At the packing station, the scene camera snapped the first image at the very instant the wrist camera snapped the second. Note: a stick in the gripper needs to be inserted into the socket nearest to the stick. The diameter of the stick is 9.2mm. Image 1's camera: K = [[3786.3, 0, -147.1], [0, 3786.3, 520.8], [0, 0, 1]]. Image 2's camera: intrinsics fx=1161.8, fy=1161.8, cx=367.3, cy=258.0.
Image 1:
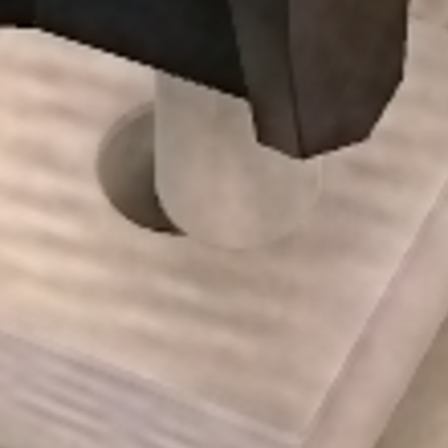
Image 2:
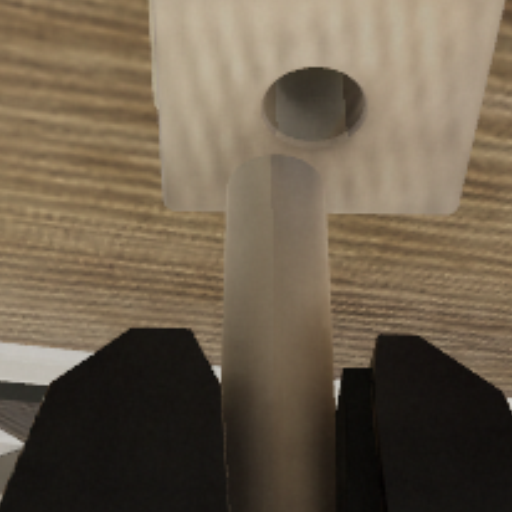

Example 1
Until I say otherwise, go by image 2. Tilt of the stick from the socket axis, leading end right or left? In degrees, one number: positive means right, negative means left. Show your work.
Leading end at [275, 187]
30 mm back along its center line: [278, 468]
If it were straight, that would be at [281, 466]
The difference has a component of 2.4 px left
At about 13.04 px/mm, that's 2.4 / 13.04 = 0.2 mm
Its tail end leans asin(0.2 / 30) = 0° that way
Answer: 0
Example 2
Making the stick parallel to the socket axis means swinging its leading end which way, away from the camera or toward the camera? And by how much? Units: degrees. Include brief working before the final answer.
Leading end at [275, 187]
30 mm back along its center line: [278, 468]
If it were straight, that would be at [281, 466]
The difference has a component of 2.2 px away from the camera
At about 6.8 px/mm, that's 2.2 / 6.8 = 0.3 mm
Its tail end leans asin(0.3 / 30) = 1° that way, so its leading end points toward the camera
Answer: 1 degree away
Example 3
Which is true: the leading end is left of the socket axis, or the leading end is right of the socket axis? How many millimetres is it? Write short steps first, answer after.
Leading end at [275, 187], socket at [314, 110]
Gap along the axis ≈ 5.1 mm
Pushed straight in, it lands at [275, 149]
Its miss has a component of 40.8 px left
Scale that way ≈ 10.53 px/mm
Offset = 40.8 / 10.53 = 3.9 mm
Answer: 3.9 mm left
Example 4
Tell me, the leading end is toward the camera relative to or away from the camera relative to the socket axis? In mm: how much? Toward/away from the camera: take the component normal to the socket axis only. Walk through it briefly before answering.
Image 2: leading end at [275, 187], socket at [314, 110]
Image 1: leading end at [237, 184], socket at [182, 162]
Let g be the gap along the axis, d the offset away from image 2's camera, and s the offset to the right in image 2
s ≈ -3.9 mm
In image 2 it looks 7.0 mm out along the axis: 0.67 g + 0.75 d + 0.02 s = 7.0
In image 1 it looks -1.3 mm out along the axis: 0.6 g - 0.3 d + 0.75 s = -1.3
Solving: g = 5.1 mm, d = 4.9 mm
Answer: 4.9 mm away
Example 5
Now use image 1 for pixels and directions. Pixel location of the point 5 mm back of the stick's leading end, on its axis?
[239, 131]
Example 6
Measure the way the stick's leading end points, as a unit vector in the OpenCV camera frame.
[0.07, 0.51, 0.86]
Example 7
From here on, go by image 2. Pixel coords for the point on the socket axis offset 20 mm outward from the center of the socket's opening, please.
[323, 273]
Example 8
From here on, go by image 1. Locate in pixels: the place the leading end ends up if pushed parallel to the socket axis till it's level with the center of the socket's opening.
[236, 237]
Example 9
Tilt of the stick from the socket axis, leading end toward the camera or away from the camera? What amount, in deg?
1 degree away
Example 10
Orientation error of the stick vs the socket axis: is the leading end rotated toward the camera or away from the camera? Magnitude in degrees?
1 degree away
